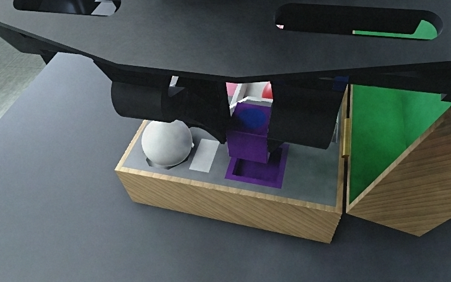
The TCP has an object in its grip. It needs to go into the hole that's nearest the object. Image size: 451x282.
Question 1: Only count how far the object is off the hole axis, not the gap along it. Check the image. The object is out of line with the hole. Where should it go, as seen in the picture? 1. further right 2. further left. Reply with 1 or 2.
1
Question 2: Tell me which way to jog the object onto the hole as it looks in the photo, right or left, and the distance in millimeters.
Right, 3.0 millimeters
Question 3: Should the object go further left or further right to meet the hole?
right
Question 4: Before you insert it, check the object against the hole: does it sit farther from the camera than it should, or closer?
Farther
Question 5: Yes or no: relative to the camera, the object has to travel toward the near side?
Yes
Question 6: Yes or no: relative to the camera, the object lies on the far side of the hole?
Yes
